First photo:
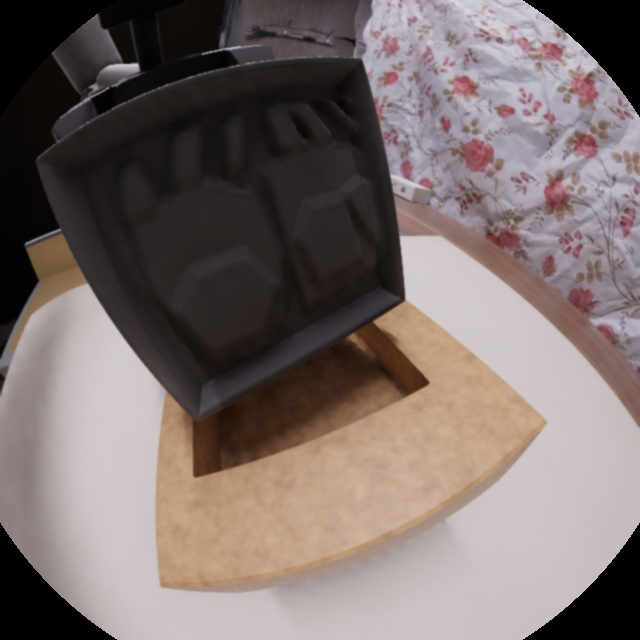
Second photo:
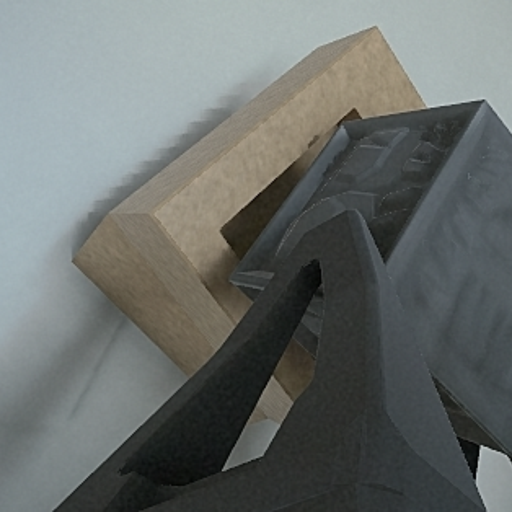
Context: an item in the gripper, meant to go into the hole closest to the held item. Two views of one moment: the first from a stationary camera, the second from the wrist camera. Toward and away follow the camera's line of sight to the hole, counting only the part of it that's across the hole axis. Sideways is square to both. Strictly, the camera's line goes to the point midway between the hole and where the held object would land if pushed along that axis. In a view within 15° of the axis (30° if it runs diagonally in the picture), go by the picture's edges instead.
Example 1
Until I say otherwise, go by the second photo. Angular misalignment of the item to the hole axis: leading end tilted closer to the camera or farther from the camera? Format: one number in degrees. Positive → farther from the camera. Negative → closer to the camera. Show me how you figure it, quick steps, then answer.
If it were straight, the item would be seen about 35° from end-on
It's seen about 37° from end-on
Its tail end leans 37 - 35 = 2° farther from the camera, so its leading end points closer to the camera
Answer: -2
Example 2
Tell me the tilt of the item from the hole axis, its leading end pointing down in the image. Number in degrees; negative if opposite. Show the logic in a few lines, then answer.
Leading end at [351, 257]
50 mm back along its center line: [488, 272]
If it were straight, that would be at [483, 270]
The difference has a component of 2.3 px down in the image
At about 4.75 px/mm, that's 2.3 / 4.75 = 0.5 mm
Its tail end leans asin(0.5 / 50) = 1° that way, so its leading end points up in the image
Answer: -1
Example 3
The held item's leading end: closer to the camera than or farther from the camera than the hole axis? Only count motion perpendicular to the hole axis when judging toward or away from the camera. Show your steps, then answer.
The second photo: leading end at [351, 257], hole at [344, 240]
The first photo: leading end at [267, 309], hole at [282, 357]
Let g be the gap along the axis, d the offset away from the second photo's camera, and s the offset downward in the second photo
s ≈ 4.5 mm
In the second photo it looks 2.0 mm out along the axis: 0.57 g + 0.82 d - 0.02 s = 2.0
In the first photo it looks 14.3 mm out along the axis: 0.78 g - 0.42 d + 0.47 s = 14.3
Solving: g = 12.4 mm, d = -6.0 mm
Answer: Closer
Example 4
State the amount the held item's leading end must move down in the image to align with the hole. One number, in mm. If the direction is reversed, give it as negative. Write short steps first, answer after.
Leading end at [351, 257], hole at [344, 240]
Gap along the axis ≈ 12.3 mm
Pushed straight in, it lands at [326, 255]
Its miss has a component of 15.9 px down in the image
Scale that way ≈ 3.49 px/mm
Offset = 15.9 / 3.49 = 4.6 mm
Answer: -4.6
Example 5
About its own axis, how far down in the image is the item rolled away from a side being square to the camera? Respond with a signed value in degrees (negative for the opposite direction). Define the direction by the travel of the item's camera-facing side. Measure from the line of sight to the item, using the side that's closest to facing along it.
-33
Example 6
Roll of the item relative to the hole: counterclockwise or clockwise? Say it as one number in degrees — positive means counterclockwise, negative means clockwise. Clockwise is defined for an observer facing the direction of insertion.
11
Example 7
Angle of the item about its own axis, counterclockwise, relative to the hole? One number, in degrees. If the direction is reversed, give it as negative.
11
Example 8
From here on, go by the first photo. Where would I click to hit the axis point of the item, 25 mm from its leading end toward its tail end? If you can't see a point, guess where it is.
[233, 227]
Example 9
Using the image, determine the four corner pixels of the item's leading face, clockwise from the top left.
[181, 315], [306, 252], [406, 301], [197, 424]
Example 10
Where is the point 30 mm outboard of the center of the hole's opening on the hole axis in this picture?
[243, 261]
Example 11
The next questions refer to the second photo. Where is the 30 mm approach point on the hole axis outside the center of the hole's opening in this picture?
[409, 244]
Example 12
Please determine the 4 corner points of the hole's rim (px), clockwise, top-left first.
[218, 230], [354, 106], [446, 249], [334, 387]
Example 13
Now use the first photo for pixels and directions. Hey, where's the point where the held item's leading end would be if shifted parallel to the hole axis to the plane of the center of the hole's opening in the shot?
[280, 341]
